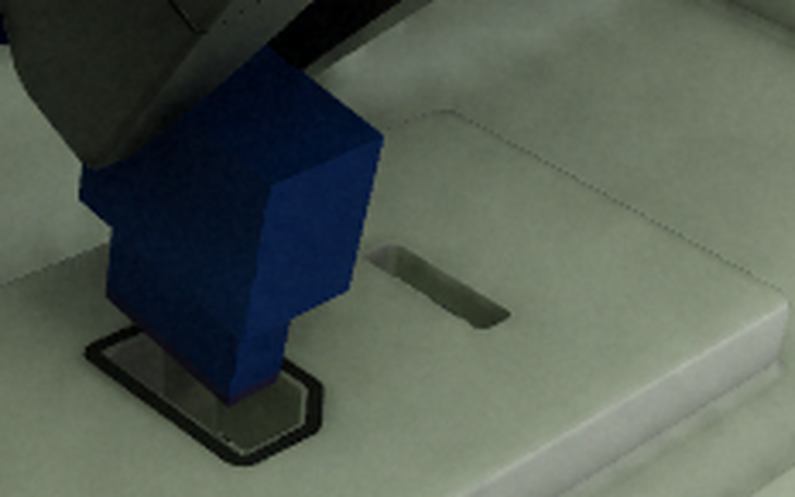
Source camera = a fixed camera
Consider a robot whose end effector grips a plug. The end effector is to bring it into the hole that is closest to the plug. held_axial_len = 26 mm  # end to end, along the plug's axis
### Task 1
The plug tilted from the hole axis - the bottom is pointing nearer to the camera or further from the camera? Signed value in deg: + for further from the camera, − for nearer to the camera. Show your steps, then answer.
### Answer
Bottom at (199, 334)
20 mm back along its center line: (228, 150)
If it were straight, that would be at (200, 130)
The difference has a component of 16.2 px nearer to the camera
At about 6.11 px/mm, that's 16.2 / 6.11 = 2.7 mm
Its top leans asin(2.7 / 20) = 8° that way, so its bottom points further from the camera
Answer: 8
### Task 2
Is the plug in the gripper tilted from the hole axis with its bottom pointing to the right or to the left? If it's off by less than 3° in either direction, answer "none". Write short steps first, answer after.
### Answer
Bottom at (199, 334)
20 mm back along its center line: (228, 150)
If it were straight, that would be at (200, 130)
The difference has a component of 27.4 px to the right
At about 12.47 px/mm, that's 27.4 / 12.47 = 2.2 mm
Its top leans asin(2.2 / 20) = 6° that way, so its bottom points to the left
Answer: Left
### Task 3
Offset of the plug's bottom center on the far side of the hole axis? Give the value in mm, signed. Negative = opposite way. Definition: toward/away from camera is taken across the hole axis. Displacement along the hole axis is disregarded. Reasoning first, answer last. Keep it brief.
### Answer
Bottom at (199, 334), hole at (212, 379)
Gap along the axis ≈ 4.0 mm
Pushed straight in, it lands at (199, 370)
Its miss has a component of 8.3 px further from the camera
Scale that way ≈ 6.58 px/mm
Offset = 8.3 / 6.58 = 1.3 mm
Answer: 1.3
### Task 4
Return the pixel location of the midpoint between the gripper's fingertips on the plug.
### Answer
(139, 107)
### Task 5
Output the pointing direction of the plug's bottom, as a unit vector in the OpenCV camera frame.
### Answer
[-0.21, 0.65, 0.73]
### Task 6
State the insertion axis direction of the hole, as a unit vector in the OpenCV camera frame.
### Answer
[-0.09, 0.75, 0.65]
